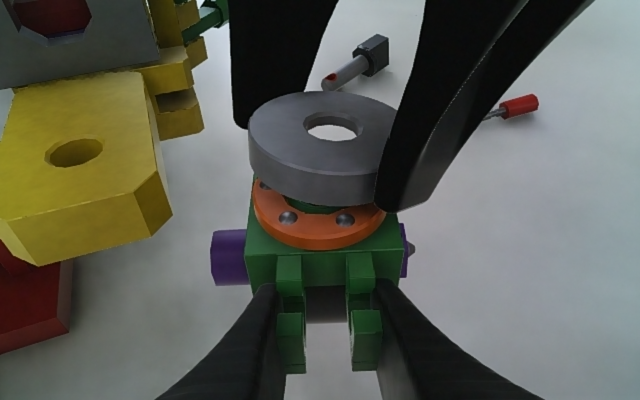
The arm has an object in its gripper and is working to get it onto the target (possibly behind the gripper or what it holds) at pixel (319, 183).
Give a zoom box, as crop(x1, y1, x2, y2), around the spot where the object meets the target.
crop(180, 50, 430, 300)
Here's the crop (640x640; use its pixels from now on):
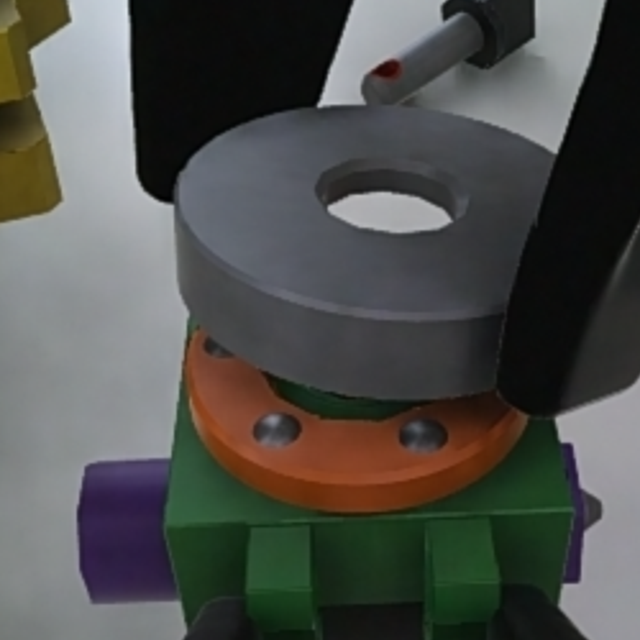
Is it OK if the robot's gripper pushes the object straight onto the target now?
Not yet. Tilt the object's rear end 6° to the left and 6° nearer to the camera, pivoting on its leading end. Shift the object 3.2 mm to the left and 5.9 mm nearer to the camera. Then guide it straight on.
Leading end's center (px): (384, 274)
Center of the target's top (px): (358, 342)
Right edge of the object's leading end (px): (587, 284)
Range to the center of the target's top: 12.5 cm
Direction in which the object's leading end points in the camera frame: [-0.06, 0.79, 0.61]
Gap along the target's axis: 5.0 mm
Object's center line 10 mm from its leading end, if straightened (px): (382, 201)
